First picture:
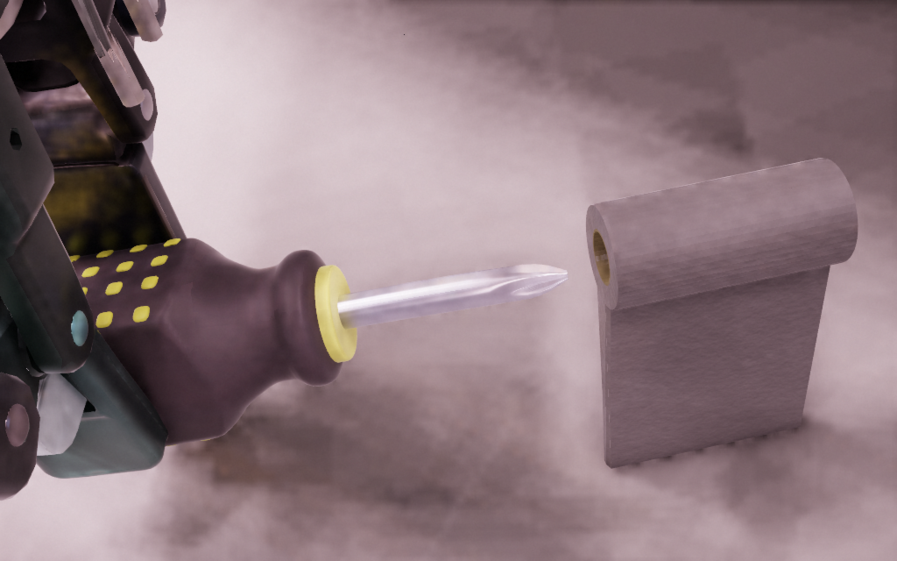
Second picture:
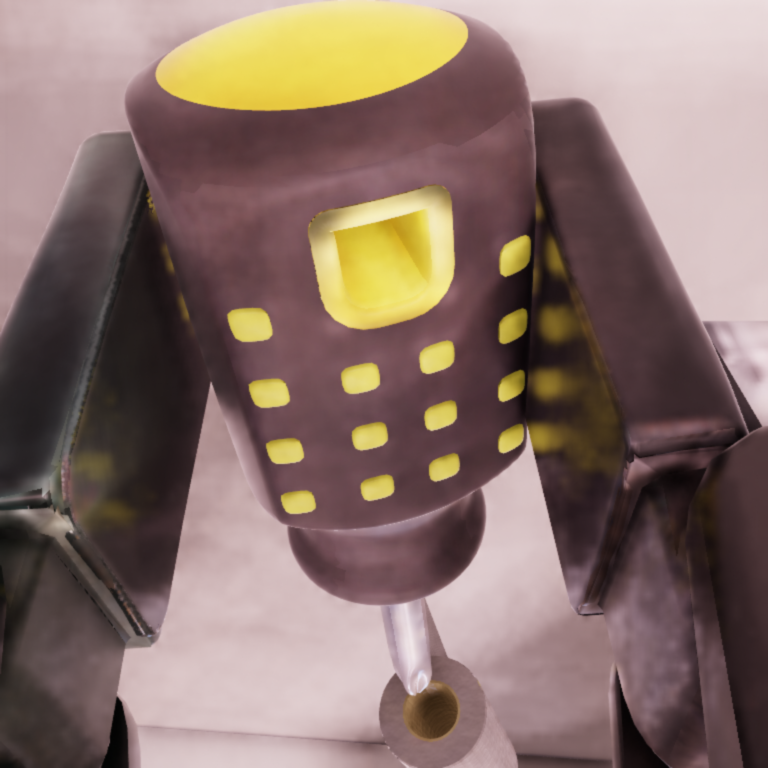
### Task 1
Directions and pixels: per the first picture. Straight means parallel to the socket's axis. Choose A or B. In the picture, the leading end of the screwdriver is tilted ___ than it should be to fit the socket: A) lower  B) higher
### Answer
A

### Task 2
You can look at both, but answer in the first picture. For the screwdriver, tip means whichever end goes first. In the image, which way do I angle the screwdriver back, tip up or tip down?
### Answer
Tip up

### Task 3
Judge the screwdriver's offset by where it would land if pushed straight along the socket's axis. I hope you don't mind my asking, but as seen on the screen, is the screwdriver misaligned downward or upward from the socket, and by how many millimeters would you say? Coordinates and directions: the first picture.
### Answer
Downward, 1.7 mm

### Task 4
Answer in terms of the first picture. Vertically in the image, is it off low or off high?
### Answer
Low

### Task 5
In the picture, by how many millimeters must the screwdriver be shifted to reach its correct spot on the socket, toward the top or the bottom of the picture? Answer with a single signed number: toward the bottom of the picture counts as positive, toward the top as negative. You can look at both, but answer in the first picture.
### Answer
-1.7 mm

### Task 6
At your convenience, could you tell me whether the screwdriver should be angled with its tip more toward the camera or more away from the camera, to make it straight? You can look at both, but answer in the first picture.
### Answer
Away

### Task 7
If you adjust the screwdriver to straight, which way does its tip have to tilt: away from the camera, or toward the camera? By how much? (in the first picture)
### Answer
Away from the camera, 12.8 degrees
